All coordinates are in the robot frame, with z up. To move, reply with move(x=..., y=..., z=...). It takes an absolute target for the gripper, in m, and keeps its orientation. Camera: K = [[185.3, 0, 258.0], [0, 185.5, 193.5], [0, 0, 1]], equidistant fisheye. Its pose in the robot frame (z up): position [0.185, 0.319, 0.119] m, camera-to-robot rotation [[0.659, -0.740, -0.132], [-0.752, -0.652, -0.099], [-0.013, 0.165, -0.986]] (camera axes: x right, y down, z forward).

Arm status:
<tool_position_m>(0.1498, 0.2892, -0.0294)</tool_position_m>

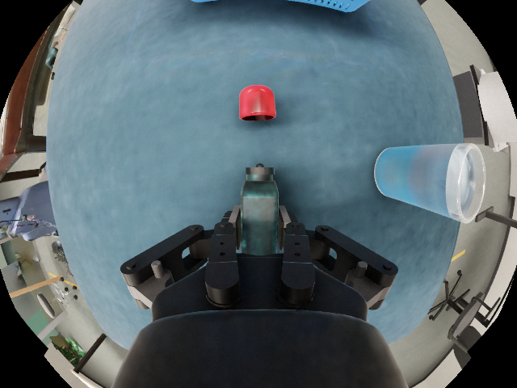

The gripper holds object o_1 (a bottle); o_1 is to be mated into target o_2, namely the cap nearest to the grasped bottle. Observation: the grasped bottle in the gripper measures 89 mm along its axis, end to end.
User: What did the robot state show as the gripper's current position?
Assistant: (0.1498, 0.2892, -0.0294)
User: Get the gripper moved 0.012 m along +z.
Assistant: move(x=0.1498, y=0.2892, z=-0.0174)
